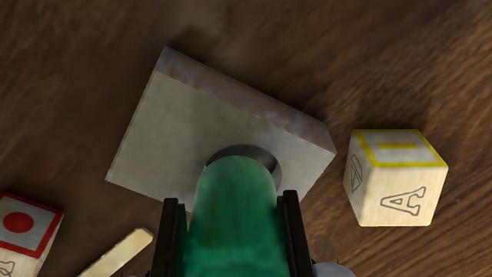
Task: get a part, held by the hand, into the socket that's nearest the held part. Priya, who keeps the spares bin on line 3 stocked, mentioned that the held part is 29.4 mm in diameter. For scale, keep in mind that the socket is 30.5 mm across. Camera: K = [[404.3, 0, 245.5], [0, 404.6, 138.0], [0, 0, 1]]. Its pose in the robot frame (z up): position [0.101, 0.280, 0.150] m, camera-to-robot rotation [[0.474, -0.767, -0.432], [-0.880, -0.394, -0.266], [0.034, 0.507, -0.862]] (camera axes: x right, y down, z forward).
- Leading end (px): (235, 190)
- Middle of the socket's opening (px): (242, 178)
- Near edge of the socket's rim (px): (241, 143)
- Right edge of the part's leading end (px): (275, 189)
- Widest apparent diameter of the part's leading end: 79 px
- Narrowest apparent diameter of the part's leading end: 70 px
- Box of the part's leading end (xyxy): [196, 154, 275, 224]
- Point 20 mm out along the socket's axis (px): (243, 212)
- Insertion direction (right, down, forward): [-0.03, -0.51, 0.86]
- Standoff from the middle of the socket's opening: 5.8 mm
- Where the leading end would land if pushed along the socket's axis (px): (235, 181)
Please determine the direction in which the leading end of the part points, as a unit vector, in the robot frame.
[-0.14, -0.08, -0.99]
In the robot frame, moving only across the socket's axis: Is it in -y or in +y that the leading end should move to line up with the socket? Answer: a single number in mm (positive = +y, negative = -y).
-1.5
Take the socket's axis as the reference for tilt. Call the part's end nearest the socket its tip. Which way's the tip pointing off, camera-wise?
Away from the camera.
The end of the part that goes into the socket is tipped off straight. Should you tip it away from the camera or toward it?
toward
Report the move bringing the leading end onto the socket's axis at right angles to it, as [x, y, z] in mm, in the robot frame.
[2.6, -1.5, 0.0]
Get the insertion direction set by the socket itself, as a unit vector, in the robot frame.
[0.00, 0.00, -1.00]
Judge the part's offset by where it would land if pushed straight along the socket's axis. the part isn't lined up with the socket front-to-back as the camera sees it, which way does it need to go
forward, toward the camera
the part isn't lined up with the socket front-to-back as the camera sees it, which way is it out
back, away from the camera
